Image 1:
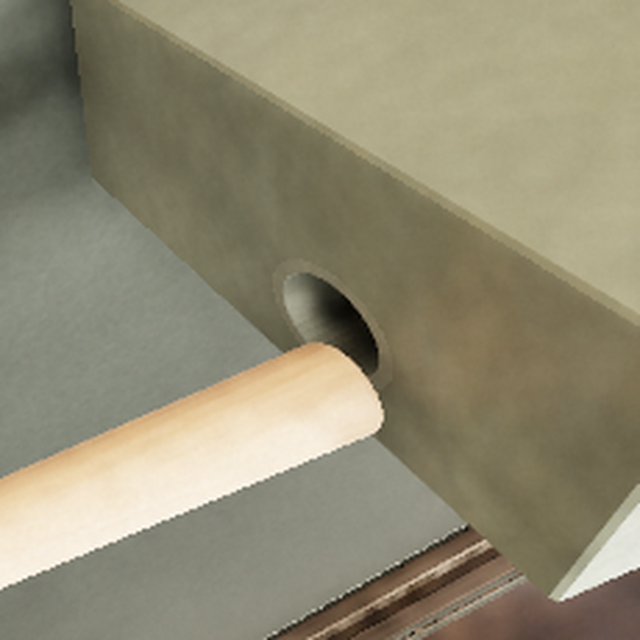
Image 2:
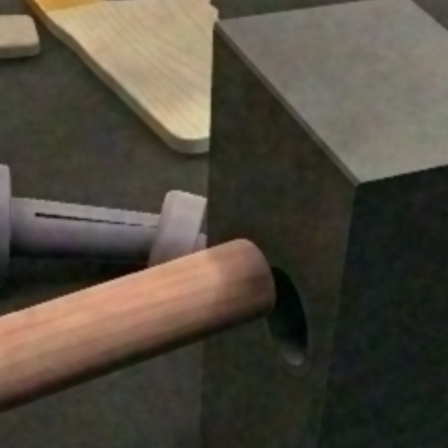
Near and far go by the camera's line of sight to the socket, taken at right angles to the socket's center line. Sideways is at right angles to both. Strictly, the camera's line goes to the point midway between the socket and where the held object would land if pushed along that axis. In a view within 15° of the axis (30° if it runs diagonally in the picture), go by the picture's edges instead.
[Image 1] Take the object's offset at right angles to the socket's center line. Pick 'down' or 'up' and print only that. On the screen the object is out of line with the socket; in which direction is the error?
down

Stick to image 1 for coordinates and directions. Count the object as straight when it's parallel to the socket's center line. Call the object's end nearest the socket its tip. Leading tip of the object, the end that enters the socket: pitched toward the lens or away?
Toward the lens

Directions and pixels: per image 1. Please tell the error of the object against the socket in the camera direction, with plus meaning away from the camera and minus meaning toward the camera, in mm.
-4.9 mm
